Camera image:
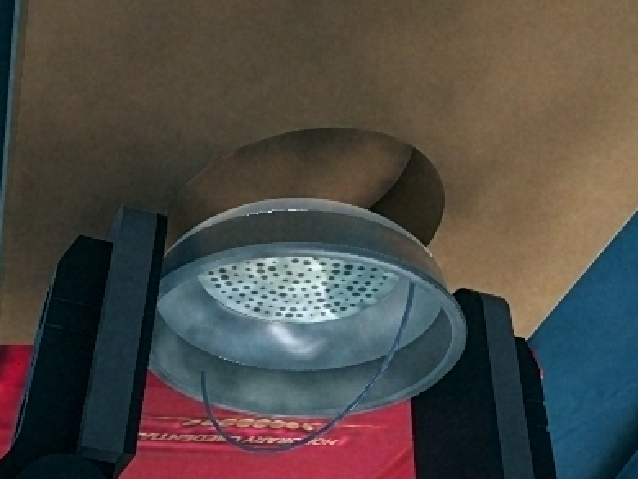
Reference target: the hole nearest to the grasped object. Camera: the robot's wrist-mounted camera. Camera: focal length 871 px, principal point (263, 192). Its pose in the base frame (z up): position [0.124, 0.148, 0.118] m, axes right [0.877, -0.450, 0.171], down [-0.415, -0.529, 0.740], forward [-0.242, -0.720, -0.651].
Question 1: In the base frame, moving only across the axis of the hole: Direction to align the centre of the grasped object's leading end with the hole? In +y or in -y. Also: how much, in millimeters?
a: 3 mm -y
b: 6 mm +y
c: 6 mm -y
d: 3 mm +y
c
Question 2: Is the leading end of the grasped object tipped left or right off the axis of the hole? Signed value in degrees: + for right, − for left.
11
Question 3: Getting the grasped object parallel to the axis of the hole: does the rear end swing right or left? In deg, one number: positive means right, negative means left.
11
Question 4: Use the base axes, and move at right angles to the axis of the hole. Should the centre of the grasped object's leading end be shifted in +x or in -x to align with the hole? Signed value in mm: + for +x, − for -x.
1
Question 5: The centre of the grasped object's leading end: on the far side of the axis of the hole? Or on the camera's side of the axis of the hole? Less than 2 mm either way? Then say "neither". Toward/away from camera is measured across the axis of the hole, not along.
camera's side
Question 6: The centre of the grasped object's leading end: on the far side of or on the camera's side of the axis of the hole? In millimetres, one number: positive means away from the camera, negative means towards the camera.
-6
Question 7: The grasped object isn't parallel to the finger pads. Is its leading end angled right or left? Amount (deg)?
0°
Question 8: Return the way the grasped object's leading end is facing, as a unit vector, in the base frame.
[0.18, -0.07, -0.98]
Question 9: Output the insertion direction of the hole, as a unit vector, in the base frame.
[0.00, 0.00, -1.00]
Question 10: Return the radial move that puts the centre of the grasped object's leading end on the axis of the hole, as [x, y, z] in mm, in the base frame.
[0.6, -6.0, 0.0]
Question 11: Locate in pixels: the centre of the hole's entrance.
(302, 233)
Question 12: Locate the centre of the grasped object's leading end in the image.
(297, 266)
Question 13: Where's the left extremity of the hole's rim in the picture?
(162, 268)
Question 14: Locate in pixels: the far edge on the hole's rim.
(321, 309)
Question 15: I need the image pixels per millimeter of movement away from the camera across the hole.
3.4
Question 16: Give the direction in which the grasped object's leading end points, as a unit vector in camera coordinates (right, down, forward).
[0.02, -0.77, 0.64]
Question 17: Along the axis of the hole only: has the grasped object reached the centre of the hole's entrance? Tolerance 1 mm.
no
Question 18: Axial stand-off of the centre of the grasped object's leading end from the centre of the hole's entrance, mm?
11 mm
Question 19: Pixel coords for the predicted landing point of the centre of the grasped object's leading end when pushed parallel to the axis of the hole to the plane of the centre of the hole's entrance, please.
(285, 217)
